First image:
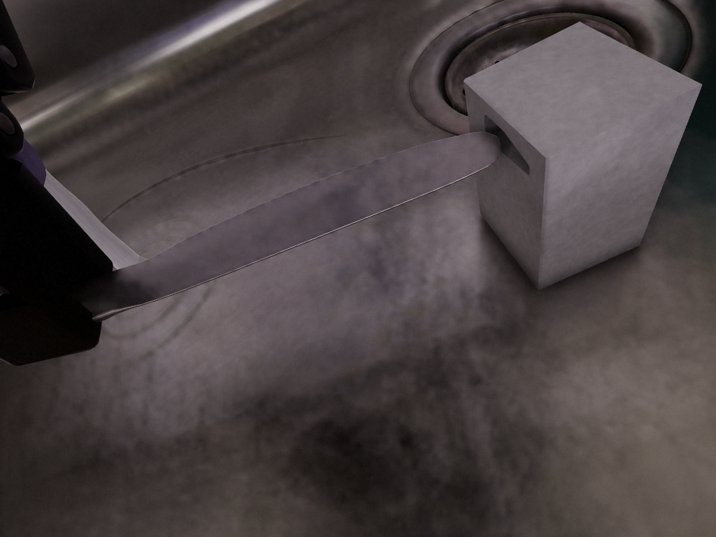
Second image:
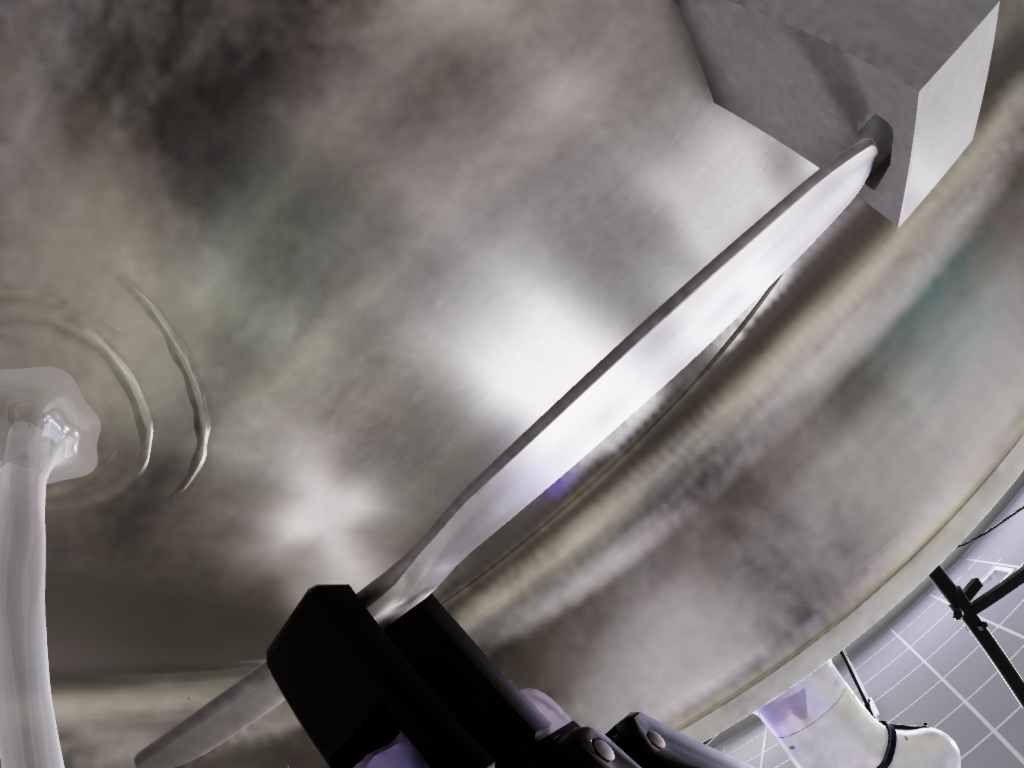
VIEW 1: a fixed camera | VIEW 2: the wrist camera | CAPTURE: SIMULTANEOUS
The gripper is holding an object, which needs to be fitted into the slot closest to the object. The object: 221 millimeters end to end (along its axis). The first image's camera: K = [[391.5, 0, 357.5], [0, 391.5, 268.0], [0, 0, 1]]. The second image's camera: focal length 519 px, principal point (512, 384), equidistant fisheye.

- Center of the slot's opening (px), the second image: (873, 153)
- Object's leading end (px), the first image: (499, 139)
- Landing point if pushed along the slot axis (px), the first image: (501, 139)
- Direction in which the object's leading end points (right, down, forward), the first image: [0.93, -0.35, -0.10]
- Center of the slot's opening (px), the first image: (505, 145)
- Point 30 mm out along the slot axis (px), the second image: (758, 270)
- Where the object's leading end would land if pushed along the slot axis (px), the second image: (876, 149)
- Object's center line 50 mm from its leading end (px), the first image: (301, 218)
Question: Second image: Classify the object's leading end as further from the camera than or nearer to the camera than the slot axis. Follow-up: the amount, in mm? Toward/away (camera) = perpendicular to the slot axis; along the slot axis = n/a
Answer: Nearer, 1.9 mm
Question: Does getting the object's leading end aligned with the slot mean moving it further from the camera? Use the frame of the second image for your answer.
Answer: Yes
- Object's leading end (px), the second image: (875, 150)
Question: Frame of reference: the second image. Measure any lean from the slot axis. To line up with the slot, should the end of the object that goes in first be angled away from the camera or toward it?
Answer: toward
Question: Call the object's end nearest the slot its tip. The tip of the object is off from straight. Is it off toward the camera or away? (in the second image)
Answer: away
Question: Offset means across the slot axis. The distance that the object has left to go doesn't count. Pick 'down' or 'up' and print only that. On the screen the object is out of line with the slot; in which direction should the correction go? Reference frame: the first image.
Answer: down
